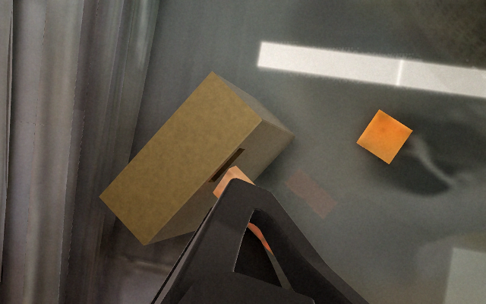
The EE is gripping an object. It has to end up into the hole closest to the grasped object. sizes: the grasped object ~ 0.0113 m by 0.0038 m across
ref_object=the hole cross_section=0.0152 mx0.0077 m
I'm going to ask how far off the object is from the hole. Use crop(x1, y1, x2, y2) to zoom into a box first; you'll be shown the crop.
crop(170, 130, 270, 230)
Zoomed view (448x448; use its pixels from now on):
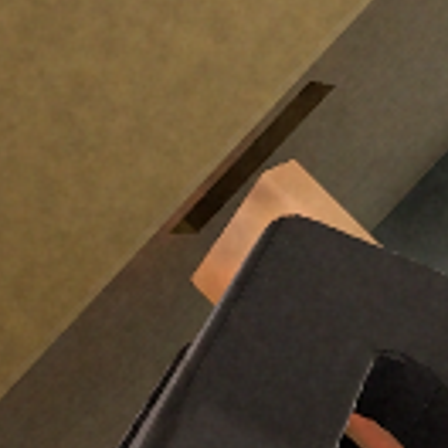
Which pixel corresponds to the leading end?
(241, 220)
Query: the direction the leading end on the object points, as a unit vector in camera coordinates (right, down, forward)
[-0.69, -0.67, 0.28]
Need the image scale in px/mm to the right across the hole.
13.7
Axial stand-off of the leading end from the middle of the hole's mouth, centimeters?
0.30 cm
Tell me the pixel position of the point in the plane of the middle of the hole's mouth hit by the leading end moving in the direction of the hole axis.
(213, 191)
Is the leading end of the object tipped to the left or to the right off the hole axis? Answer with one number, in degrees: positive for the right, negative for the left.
0
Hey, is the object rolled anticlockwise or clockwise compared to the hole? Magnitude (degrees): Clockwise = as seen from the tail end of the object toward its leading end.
25° anticlockwise
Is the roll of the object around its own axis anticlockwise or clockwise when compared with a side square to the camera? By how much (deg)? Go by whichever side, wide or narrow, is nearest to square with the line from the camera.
36° anticlockwise
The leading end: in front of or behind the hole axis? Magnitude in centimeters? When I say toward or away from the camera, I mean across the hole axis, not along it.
0.18 cm in front
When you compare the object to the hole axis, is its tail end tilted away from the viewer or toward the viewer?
Toward
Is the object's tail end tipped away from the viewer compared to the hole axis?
No
